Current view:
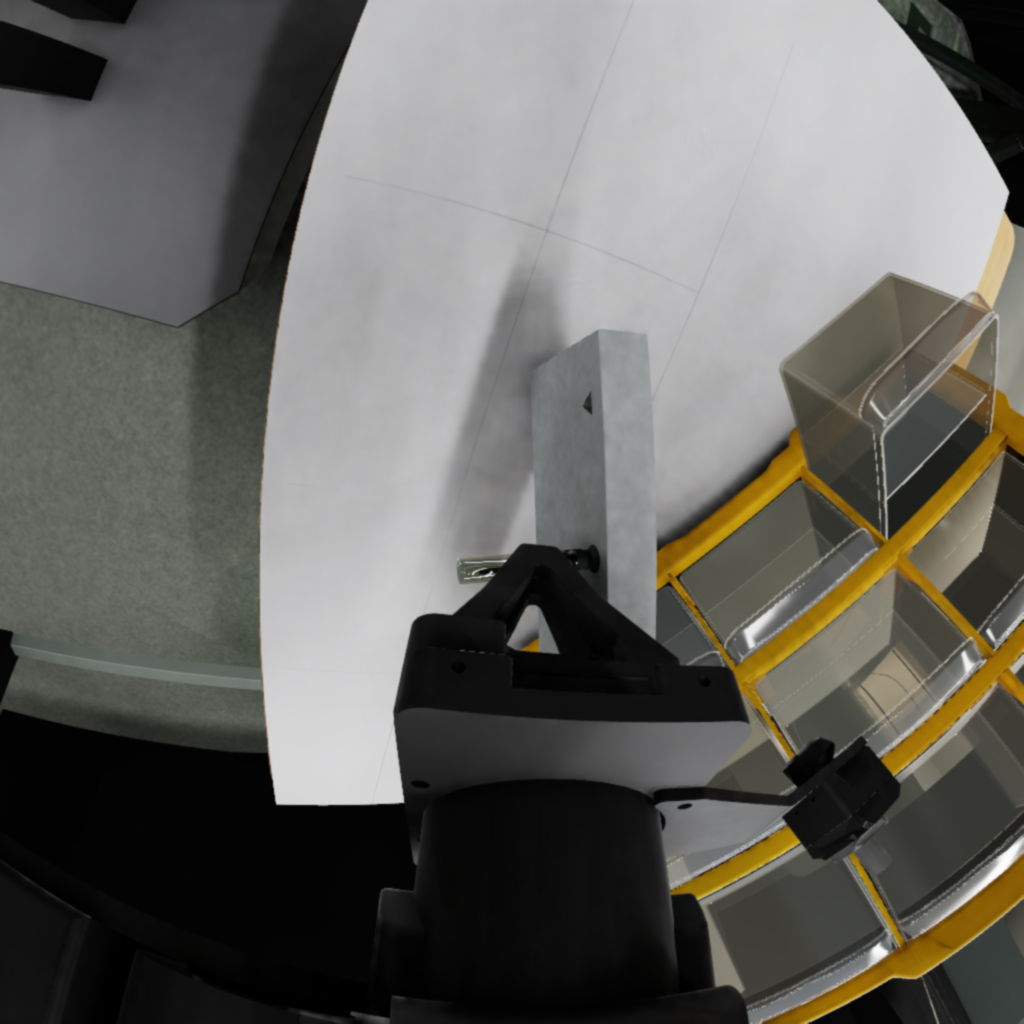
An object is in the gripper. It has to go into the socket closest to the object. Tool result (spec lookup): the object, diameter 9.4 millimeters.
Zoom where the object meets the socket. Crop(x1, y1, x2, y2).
crop(540, 500, 640, 600)
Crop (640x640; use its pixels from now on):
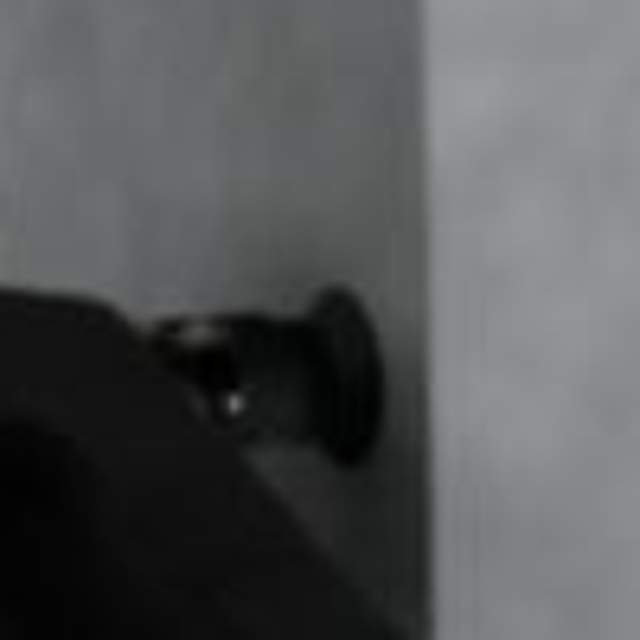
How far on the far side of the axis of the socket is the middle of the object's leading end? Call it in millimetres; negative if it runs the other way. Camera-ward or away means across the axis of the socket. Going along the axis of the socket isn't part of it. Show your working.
Leading end at (316, 381), socket at (342, 377)
Gap along the axis ≈ 0.6 mm
Pushed straight in, it lands at (324, 380)
Its miss has a component of 17.7 px to the far side
Scale that way ≈ 7.3 px/mm
Offset = 17.7 / 7.3 = 2.4 mm
=> +2.4
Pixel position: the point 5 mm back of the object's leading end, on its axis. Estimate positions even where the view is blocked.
(239, 388)
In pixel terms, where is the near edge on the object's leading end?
(343, 378)
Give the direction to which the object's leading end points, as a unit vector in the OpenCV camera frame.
[0.96, -0.06, 0.27]
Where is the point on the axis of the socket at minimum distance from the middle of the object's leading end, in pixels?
(333, 378)
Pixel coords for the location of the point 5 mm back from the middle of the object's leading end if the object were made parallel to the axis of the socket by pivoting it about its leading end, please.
(240, 388)
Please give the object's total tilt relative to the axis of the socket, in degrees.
1°
